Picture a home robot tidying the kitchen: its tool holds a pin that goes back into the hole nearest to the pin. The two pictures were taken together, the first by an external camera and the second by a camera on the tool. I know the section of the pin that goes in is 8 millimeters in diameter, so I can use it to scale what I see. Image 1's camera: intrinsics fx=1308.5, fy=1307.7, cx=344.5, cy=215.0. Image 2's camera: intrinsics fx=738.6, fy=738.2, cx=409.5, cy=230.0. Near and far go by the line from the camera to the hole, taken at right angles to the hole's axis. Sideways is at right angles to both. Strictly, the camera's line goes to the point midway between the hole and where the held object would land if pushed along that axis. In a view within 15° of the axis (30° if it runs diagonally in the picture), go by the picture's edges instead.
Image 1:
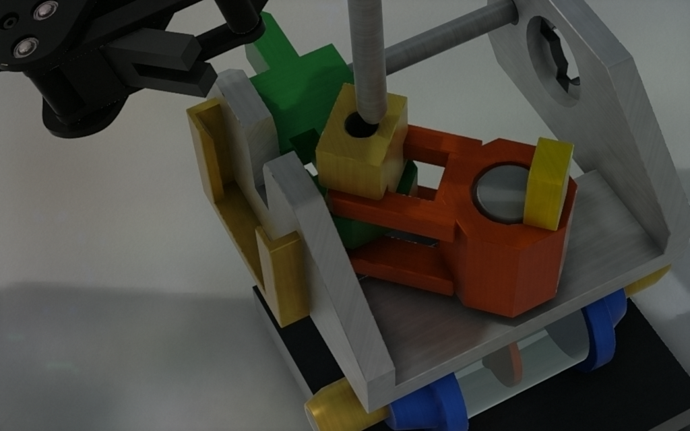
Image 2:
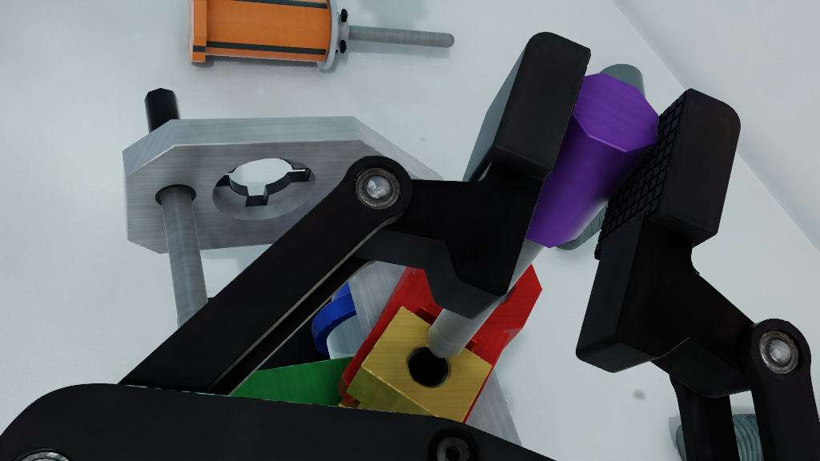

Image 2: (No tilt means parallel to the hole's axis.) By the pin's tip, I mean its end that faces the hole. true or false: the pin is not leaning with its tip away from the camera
false

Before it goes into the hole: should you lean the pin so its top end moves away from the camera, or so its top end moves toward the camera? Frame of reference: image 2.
away

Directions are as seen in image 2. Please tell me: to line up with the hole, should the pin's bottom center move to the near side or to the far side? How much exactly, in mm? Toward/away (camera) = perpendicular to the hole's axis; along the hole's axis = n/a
Near side, 3.2 mm

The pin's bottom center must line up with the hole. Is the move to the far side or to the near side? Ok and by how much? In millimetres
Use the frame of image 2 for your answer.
Near side, 3.2 mm
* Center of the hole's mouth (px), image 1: [361, 123]
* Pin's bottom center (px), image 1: [373, 117]
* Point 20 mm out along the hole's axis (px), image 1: [359, 74]
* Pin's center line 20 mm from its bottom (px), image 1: [369, 66]
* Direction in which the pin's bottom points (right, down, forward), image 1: [0.06, 0.56, 0.82]
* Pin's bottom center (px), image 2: [440, 347]
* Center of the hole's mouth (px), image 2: [428, 365]
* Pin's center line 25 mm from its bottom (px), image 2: [480, 292]
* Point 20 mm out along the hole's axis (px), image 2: [460, 323]
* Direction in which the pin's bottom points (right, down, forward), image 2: [-0.27, 0.53, 0.80]
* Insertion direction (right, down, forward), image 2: [-0.28, 0.55, 0.78]
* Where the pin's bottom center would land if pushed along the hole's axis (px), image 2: [434, 354]
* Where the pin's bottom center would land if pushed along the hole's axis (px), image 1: [373, 125]
